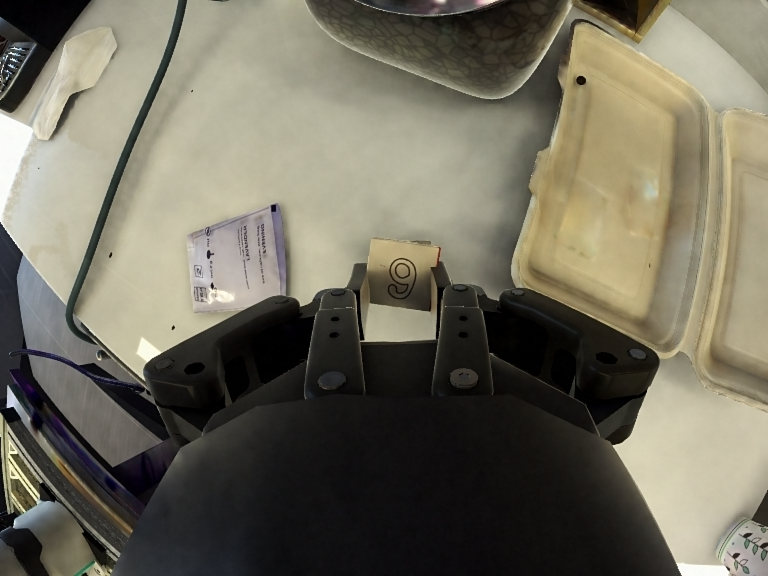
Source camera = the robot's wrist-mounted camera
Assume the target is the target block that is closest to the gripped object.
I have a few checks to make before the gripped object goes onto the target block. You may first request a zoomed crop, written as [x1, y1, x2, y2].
[330, 200, 450, 320]
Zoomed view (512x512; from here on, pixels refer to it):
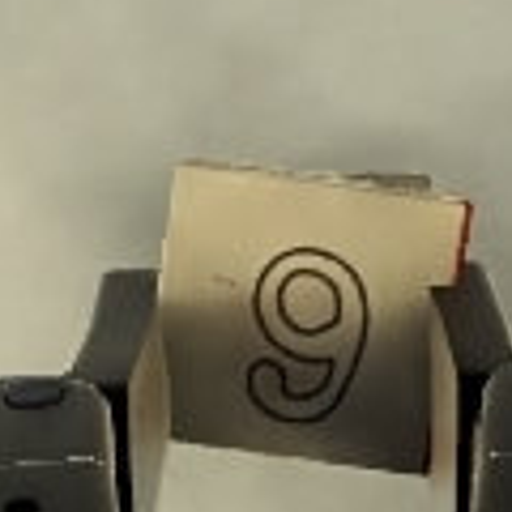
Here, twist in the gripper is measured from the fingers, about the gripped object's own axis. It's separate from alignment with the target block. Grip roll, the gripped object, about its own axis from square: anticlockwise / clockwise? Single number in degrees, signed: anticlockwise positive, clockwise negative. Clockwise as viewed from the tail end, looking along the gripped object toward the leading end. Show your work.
Across its leading end, its midline runs from (179, 274) to (429, 309)
Square in the fingers, that would run from (178, 295) to (431, 288)
So it's rolled about 10° clockwise
=> -10
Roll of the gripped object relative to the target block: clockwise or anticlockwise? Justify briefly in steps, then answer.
Across its leading end, its midline runs from (179, 274) to (429, 309)
Matched to the target block, that would run from (178, 287) to (431, 296)
So it's rolled about 6° clockwise
=> Clockwise
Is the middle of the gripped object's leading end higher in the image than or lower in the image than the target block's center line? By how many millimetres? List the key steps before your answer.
Leading end at (305, 291), target block at (305, 284)
Gap along the axis ≈ 9.0 mm
Pushed straight on, it lands at (306, 298)
Its miss has a component of 14.1 px toward the bottom of the picture
Scale that way ≈ 7.79 px/mm
Offset = 14.1 / 7.79 = 1.8 mm
=> Lower, 1.8 mm
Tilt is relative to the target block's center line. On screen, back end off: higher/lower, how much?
Lower, 11°
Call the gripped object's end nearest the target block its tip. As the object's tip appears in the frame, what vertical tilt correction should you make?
Tip tilted down
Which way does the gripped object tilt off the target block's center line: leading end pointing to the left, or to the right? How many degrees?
Left, 2°
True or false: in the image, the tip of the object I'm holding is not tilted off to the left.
False
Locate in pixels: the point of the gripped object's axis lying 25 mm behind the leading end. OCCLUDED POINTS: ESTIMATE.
(307, 314)
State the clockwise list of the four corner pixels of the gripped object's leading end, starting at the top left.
(195, 156), (447, 192), (411, 425), (164, 390)
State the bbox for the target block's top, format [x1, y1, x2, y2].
[177, 165, 432, 406]
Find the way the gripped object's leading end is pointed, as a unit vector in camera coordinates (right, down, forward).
[0.04, -0.15, 0.99]
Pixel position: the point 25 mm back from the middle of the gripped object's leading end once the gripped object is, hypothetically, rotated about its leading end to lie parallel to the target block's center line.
(300, 268)
